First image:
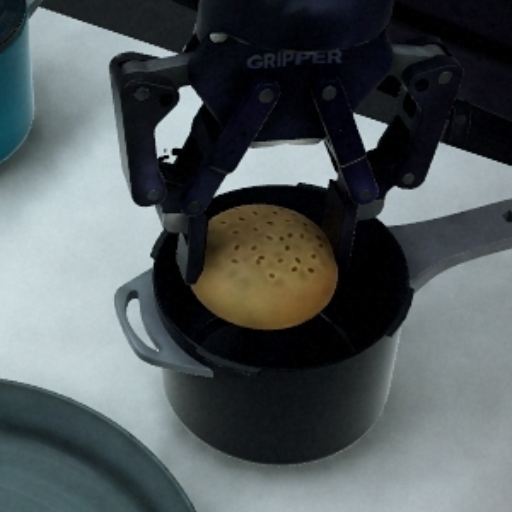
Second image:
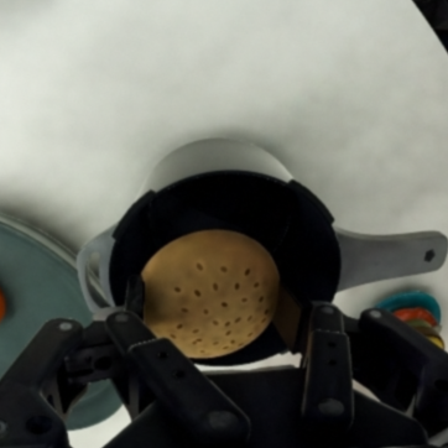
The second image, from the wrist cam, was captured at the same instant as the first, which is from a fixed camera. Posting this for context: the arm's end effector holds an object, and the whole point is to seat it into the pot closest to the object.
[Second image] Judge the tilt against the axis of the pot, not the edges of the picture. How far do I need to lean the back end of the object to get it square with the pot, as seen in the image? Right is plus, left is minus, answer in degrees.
-6°
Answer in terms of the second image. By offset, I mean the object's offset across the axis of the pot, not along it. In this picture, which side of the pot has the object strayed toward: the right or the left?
It has strayed toward the left.
